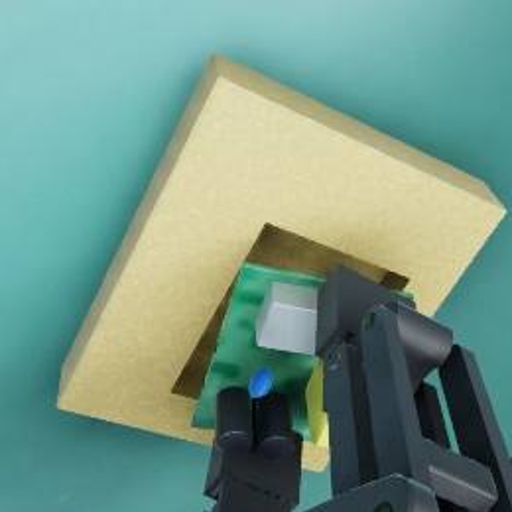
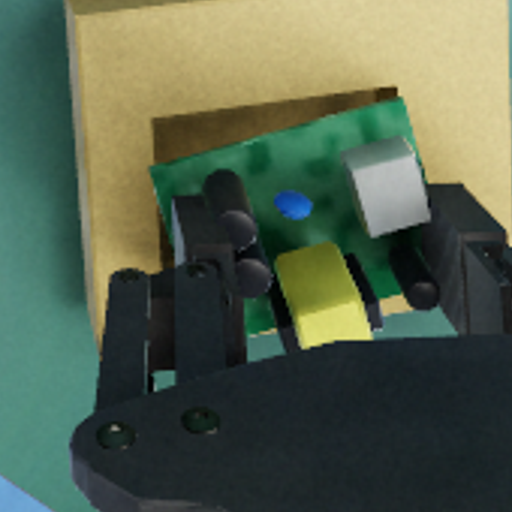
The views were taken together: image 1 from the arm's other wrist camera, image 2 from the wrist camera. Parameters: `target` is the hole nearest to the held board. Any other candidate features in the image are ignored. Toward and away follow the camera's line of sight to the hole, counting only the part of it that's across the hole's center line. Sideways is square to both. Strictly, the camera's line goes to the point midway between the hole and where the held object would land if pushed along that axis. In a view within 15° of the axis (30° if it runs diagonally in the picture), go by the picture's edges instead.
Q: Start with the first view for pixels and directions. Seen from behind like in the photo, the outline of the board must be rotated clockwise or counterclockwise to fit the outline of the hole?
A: clockwise

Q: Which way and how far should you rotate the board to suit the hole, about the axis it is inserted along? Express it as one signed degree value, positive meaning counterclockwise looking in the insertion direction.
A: -12°

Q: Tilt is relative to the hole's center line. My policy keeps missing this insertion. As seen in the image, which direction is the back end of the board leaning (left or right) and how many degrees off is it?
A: Left, 6 degrees

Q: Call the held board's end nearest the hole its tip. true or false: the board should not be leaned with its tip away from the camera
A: false

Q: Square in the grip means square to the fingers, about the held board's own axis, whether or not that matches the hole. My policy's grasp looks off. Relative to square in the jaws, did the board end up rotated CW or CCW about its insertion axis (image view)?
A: CCW
